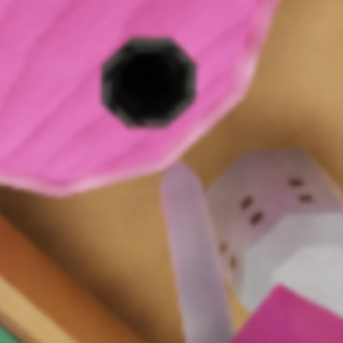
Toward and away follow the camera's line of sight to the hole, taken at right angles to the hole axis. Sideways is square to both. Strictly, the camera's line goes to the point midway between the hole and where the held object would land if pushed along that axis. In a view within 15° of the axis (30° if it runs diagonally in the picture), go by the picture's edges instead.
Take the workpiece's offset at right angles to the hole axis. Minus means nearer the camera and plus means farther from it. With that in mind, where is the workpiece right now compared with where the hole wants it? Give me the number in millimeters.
+7.1 mm
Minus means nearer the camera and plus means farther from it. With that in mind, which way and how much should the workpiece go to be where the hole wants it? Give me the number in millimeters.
-7.1 mm
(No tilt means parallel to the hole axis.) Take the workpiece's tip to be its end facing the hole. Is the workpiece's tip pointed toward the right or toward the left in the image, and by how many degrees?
Toward the right, 7°
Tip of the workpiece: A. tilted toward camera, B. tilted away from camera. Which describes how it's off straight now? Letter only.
A
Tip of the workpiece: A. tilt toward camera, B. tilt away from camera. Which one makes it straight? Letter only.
B
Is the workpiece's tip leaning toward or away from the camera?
It's leaning toward the camera.
